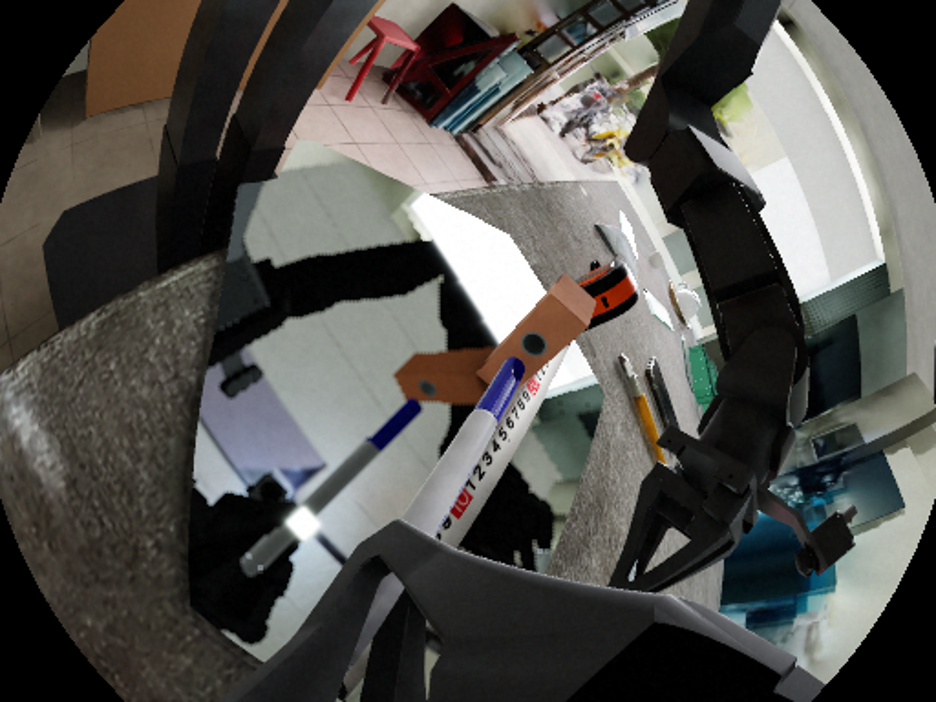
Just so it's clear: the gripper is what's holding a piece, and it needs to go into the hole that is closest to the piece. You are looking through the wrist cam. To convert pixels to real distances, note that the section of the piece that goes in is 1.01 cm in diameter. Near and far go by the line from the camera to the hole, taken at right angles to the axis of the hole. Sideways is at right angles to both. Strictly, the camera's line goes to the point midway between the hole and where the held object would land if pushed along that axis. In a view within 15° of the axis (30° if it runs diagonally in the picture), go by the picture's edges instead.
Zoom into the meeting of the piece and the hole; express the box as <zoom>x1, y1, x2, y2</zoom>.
<zoom>440, 290, 630, 480</zoom>
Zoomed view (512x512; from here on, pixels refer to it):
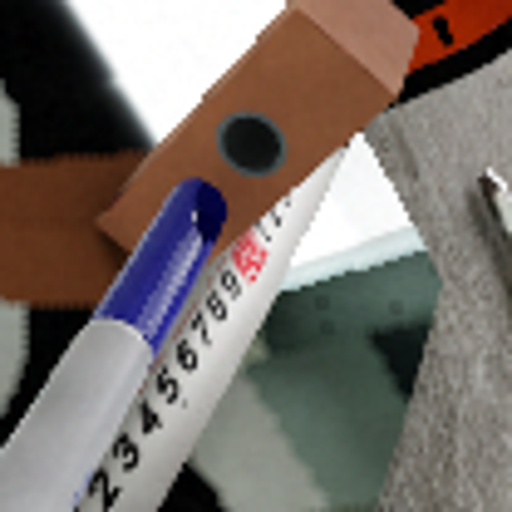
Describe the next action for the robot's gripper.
Swing the piece's tail end 6.2 degrees farther from the camera, pivoting on its leading end. Shift the piece 2.0 mm right and 3.3 mm closer to the camera. Then push it straight in.
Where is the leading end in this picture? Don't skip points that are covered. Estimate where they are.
(199, 205)
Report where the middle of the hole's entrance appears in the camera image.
(251, 144)
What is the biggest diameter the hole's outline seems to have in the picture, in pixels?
62 px
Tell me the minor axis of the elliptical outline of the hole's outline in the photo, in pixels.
50 px
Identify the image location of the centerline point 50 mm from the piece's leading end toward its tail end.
(83, 406)
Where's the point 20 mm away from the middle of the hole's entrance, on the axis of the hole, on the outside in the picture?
(213, 206)
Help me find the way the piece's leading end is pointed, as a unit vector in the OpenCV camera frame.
[0.39, -0.45, 0.80]
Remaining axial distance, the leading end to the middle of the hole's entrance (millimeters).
17.6 mm
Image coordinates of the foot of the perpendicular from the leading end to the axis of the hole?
(218, 198)
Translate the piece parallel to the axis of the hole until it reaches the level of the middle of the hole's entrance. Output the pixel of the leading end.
(233, 151)
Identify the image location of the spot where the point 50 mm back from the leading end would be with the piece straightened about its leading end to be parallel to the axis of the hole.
(58, 421)
